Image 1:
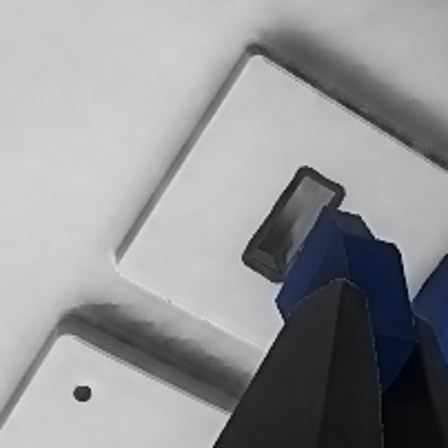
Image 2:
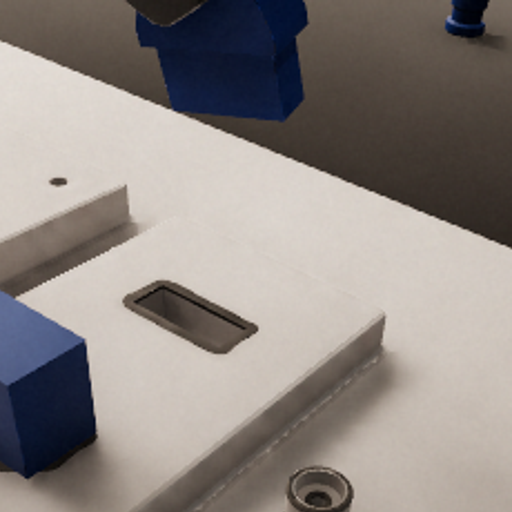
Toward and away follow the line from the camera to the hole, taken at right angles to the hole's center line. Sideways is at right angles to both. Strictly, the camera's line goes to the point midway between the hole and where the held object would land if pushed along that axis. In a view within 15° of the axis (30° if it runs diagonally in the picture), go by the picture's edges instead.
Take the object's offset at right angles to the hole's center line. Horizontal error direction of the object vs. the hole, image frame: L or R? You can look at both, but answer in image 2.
R
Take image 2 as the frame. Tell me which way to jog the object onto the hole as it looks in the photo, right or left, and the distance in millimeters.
Left, 7 millimeters
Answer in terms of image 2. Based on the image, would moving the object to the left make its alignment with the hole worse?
No
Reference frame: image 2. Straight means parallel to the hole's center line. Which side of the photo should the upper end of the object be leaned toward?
The right.
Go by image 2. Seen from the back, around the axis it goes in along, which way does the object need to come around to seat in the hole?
Clockwise
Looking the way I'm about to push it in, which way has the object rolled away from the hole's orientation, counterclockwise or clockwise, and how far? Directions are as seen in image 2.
Counterclockwise, 11°.
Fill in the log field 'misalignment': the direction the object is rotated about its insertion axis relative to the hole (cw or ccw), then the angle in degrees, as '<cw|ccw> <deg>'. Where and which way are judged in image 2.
ccw 11
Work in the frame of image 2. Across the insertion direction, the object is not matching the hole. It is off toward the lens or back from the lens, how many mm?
Back from the lens, 2 mm.
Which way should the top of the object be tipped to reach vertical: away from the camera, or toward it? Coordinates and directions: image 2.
away
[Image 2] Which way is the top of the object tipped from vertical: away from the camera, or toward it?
toward
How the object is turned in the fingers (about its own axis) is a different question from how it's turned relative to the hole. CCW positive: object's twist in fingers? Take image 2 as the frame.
+13°
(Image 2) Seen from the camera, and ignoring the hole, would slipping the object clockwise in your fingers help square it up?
Yes
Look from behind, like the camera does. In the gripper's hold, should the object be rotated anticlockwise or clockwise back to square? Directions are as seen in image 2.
It should be rotated clockwise by 13 degrees.
